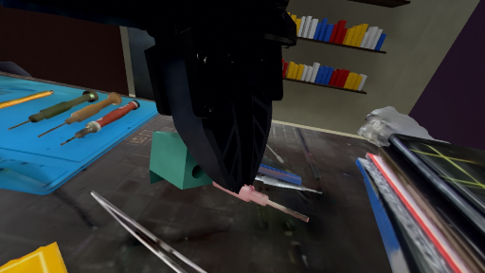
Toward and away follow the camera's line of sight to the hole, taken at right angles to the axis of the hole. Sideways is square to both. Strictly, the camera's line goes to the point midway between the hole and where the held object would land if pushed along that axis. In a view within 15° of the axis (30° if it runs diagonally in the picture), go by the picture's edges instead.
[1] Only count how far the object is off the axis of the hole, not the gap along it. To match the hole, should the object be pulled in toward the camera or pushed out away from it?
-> Pulled in

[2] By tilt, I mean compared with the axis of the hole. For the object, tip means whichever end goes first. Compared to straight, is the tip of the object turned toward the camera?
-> Yes

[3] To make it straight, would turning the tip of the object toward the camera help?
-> No
